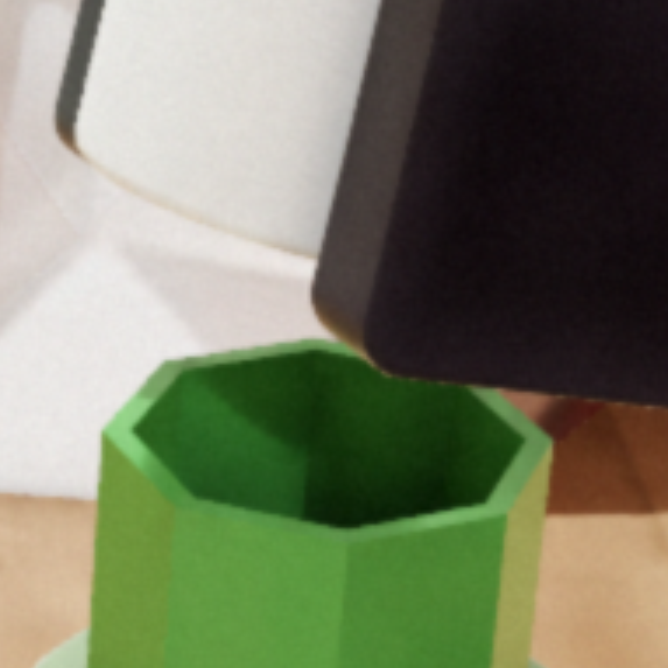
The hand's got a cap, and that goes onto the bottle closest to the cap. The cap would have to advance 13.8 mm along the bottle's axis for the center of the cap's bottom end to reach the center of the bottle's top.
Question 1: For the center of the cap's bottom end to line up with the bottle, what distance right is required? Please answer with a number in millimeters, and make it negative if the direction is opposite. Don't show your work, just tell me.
+0.1
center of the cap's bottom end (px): (347, 208)
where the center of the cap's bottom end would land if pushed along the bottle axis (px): (327, 439)
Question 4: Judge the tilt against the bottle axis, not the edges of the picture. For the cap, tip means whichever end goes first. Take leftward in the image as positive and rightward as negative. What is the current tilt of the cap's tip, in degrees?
9°
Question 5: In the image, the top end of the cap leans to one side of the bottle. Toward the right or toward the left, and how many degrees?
Toward the right, 9°
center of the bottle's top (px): (330, 434)
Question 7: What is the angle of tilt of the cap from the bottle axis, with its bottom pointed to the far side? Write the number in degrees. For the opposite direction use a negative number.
-11
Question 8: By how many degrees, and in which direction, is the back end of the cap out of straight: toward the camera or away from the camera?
11°, away from the camera
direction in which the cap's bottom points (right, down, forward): [-0.26, 0.96, 0.14]
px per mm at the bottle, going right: 18.3
